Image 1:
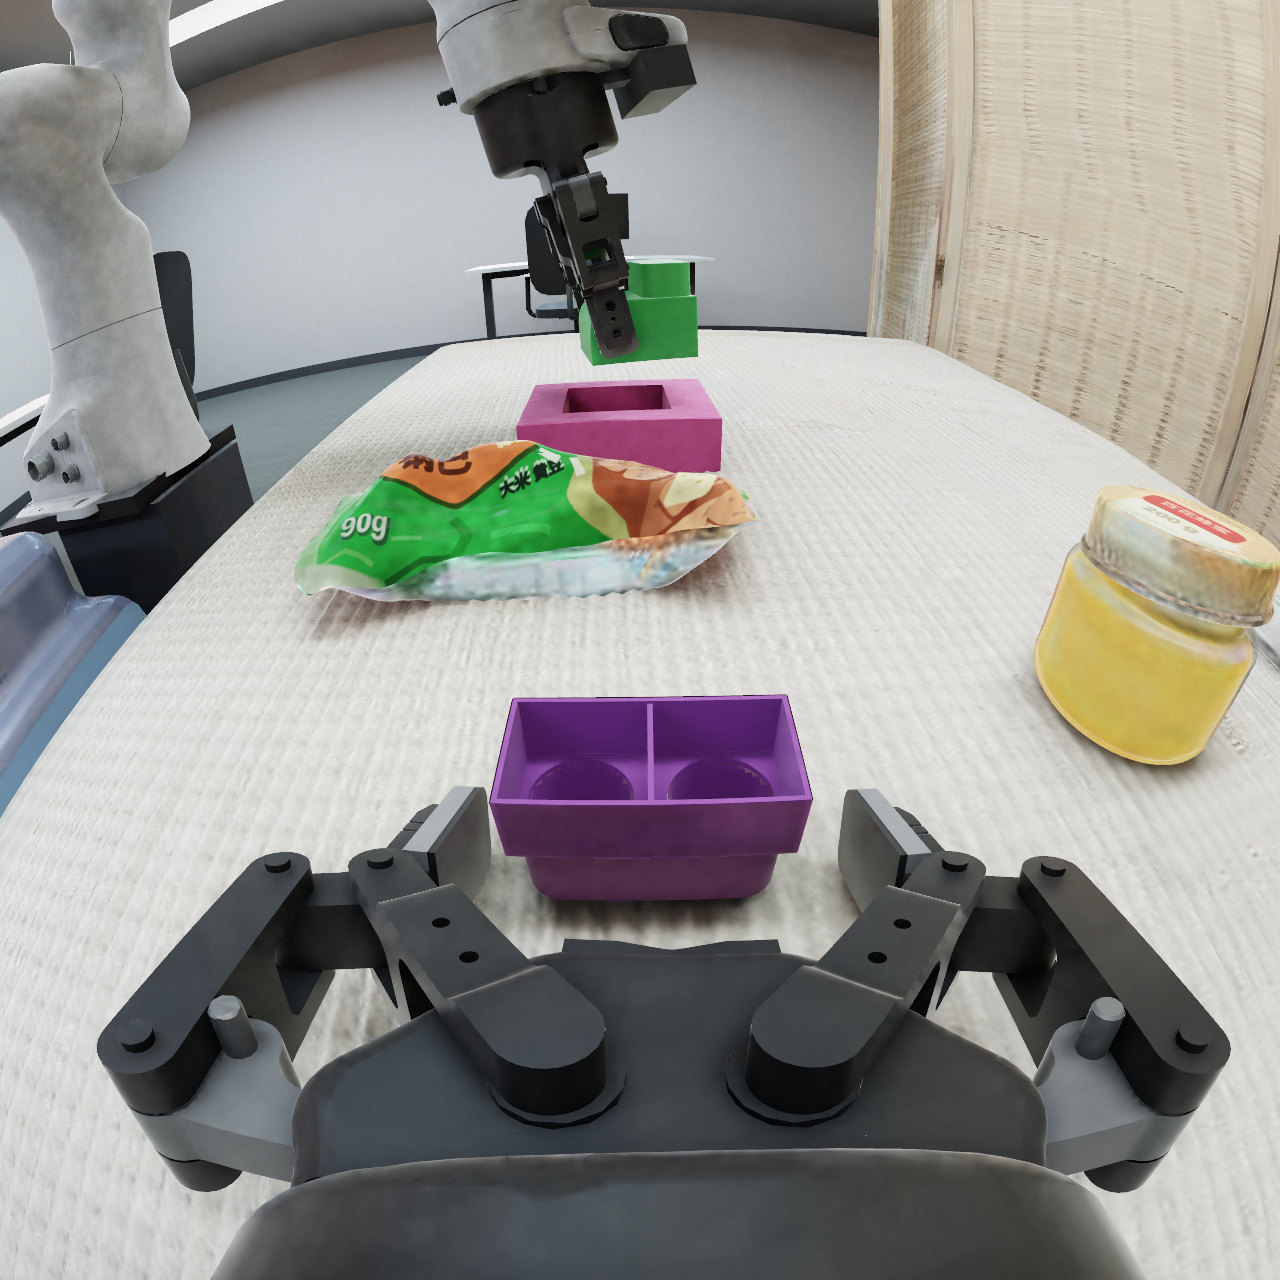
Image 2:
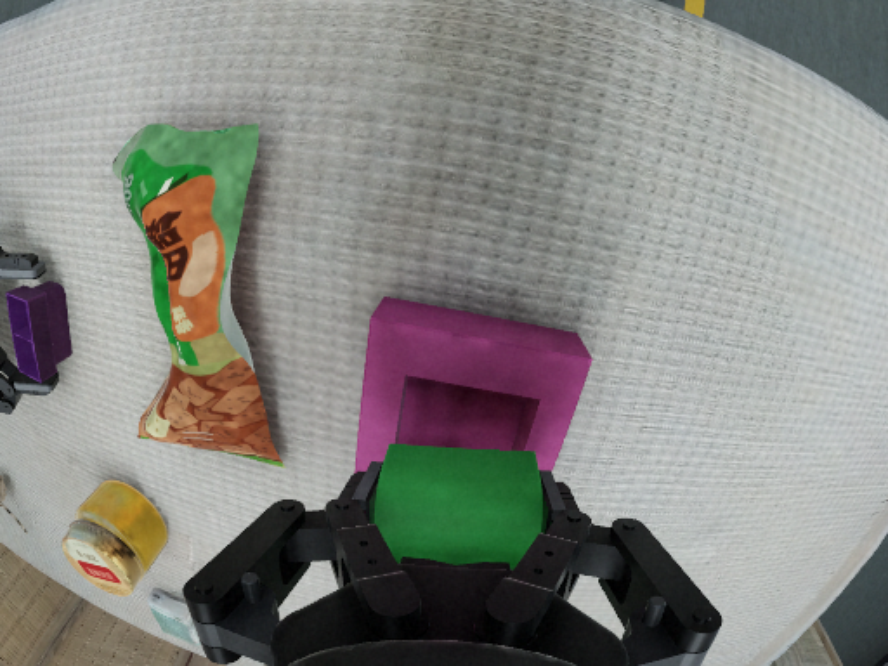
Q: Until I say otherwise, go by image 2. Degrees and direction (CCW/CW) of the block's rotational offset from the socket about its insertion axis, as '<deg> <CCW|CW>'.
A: 8 CCW
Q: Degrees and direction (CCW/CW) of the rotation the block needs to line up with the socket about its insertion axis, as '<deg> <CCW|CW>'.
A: 8 CW
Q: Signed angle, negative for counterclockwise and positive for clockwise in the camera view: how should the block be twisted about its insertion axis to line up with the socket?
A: 8°
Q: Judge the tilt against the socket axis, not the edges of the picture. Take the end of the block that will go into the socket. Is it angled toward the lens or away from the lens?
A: Away from the lens
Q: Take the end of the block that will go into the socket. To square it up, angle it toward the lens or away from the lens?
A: Toward the lens
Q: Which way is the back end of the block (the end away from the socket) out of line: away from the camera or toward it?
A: Toward it
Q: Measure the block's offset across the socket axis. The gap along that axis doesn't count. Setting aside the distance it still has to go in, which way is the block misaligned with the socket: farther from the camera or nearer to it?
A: Farther
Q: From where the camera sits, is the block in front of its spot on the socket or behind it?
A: behind
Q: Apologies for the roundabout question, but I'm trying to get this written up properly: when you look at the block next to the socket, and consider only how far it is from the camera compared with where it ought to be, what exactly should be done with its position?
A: Move it closer to the camera
